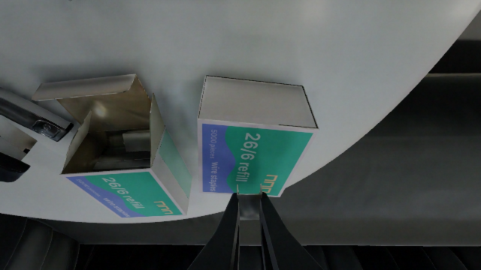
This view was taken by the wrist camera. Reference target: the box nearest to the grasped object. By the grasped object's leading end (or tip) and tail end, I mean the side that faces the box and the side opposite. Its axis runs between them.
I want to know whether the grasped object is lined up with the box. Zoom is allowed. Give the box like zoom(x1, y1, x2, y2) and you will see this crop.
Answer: zoom(160, 10, 420, 270)
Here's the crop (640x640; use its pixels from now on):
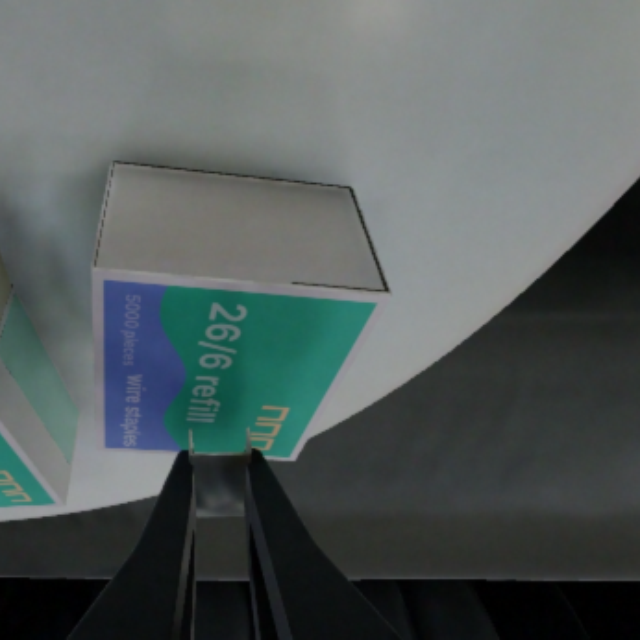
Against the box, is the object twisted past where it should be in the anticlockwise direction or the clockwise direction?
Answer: anticlockwise
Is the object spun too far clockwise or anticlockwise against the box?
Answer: anticlockwise
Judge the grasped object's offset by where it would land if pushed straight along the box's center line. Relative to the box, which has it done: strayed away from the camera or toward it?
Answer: away
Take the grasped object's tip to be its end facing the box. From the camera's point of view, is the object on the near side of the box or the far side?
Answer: The far side.
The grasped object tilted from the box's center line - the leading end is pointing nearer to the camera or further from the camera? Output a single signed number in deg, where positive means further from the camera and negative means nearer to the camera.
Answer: 2
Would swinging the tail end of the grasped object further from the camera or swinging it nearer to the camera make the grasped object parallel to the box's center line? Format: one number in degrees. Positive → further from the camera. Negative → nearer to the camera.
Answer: 2
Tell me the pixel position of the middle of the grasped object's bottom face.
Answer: (219, 463)
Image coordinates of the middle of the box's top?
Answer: (217, 388)
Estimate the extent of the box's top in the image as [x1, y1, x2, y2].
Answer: [88, 267, 396, 461]
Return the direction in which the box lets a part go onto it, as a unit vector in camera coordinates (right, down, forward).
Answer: [-0.01, -0.74, 0.67]
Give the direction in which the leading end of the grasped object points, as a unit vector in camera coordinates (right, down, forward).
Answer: [-0.01, -0.72, 0.70]
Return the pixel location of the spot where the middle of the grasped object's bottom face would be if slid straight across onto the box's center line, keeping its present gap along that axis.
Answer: (218, 431)
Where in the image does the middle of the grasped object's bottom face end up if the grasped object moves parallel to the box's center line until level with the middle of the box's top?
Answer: (217, 421)
